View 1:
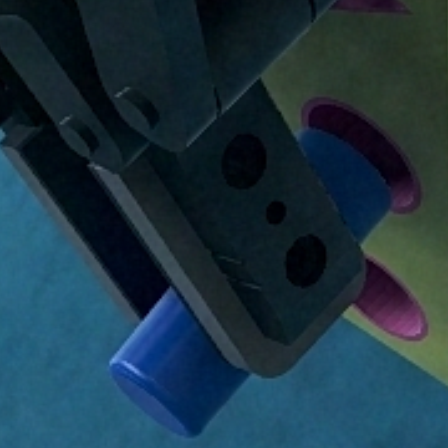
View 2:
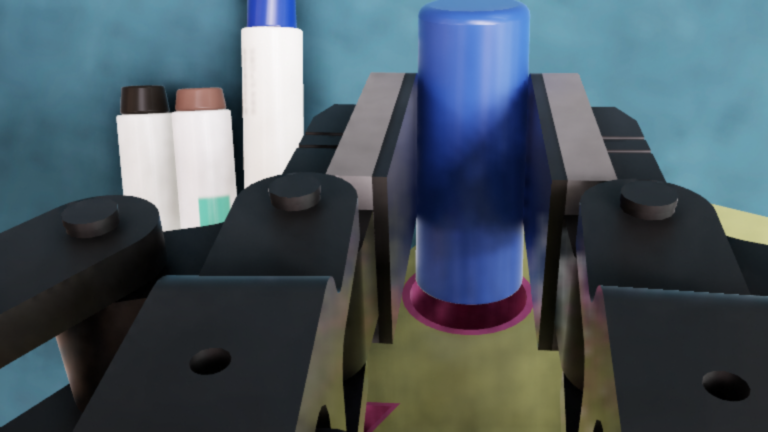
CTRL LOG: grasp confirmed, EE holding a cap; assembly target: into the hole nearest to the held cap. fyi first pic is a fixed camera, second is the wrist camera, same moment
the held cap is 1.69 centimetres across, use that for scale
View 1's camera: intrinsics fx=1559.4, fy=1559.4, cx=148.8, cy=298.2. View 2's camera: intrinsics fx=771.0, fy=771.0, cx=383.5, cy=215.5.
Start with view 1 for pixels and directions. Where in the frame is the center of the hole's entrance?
x=360, y=156

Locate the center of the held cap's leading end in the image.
x=343, y=170

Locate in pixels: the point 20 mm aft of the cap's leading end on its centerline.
x=255, y=276

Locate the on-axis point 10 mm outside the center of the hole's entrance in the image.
x=314, y=204

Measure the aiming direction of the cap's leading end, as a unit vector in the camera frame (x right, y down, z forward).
[0.63, -0.74, 0.24]

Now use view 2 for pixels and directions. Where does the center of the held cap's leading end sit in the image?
x=468, y=278

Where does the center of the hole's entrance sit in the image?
x=467, y=294

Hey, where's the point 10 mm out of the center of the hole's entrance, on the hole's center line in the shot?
x=468, y=241

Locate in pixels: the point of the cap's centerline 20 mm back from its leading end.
x=470, y=160

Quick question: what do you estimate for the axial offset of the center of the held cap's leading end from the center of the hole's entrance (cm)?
0.3

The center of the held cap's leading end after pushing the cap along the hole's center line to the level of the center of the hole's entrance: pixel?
x=468, y=295

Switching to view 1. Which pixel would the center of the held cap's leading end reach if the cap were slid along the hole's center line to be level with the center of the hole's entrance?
x=358, y=154

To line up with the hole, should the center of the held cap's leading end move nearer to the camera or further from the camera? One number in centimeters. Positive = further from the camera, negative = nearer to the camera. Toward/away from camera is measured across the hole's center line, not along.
0.0

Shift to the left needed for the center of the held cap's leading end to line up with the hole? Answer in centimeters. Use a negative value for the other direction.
0.0

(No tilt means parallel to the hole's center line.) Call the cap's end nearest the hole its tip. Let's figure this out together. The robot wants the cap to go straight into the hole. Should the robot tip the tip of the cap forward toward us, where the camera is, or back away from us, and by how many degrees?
Back away from us, 3 degrees.
